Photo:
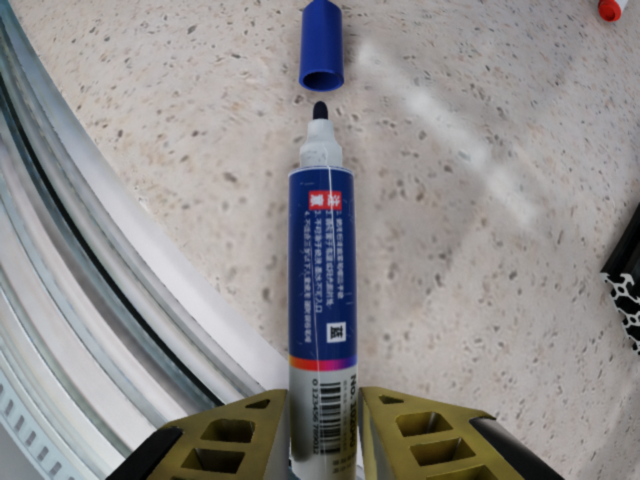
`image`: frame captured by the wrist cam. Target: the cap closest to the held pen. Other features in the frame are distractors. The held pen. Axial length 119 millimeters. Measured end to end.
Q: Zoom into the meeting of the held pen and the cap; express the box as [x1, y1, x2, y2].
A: [200, 0, 430, 230]
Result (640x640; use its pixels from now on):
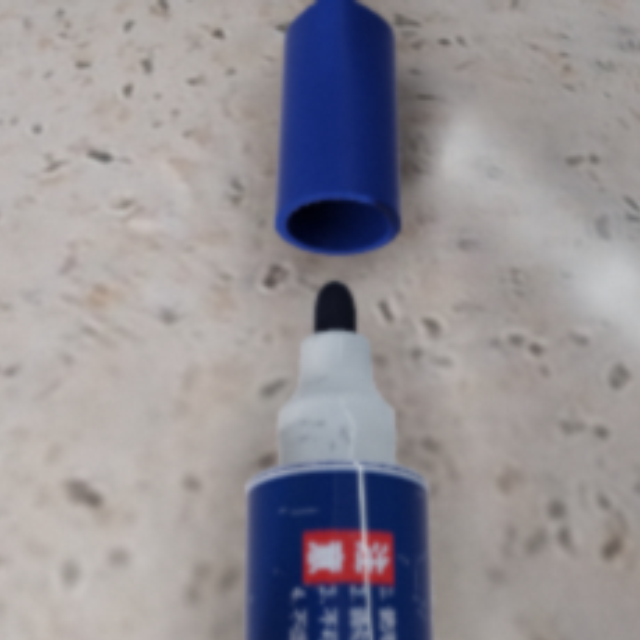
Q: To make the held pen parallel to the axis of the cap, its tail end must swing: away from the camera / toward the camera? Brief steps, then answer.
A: If it were straight, the held pen would be seen about 62° from end-on
It's seen about 60° from end-on
Its tail end leans 62 - 60 = 2° toward the camera, so its leading end points away from the camera
=> away
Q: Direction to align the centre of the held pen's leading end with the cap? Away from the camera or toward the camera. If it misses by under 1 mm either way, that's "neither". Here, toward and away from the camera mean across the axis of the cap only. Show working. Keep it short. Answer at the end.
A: Leading end at (334, 282), cap at (337, 226)
Gap along the axis ≈ 12.3 mm
Pushed straight in, it lands at (335, 190)
Its miss has a component of 35.5 px toward the camera
Scale that way ≈ 4.33 px/mm
Offset = 35.5 / 4.33 = 8.2 mm
=> away
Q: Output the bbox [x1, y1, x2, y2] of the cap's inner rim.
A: [287, 199, 389, 250]
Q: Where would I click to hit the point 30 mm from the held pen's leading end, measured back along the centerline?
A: (337, 546)
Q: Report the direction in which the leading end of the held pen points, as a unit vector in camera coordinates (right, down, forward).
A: [-0.01, -1.00, 0.10]
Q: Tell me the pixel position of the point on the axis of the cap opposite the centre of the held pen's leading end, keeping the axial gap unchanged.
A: (337, 314)
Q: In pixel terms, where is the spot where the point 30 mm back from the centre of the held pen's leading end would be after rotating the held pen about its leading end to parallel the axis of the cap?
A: (332, 549)
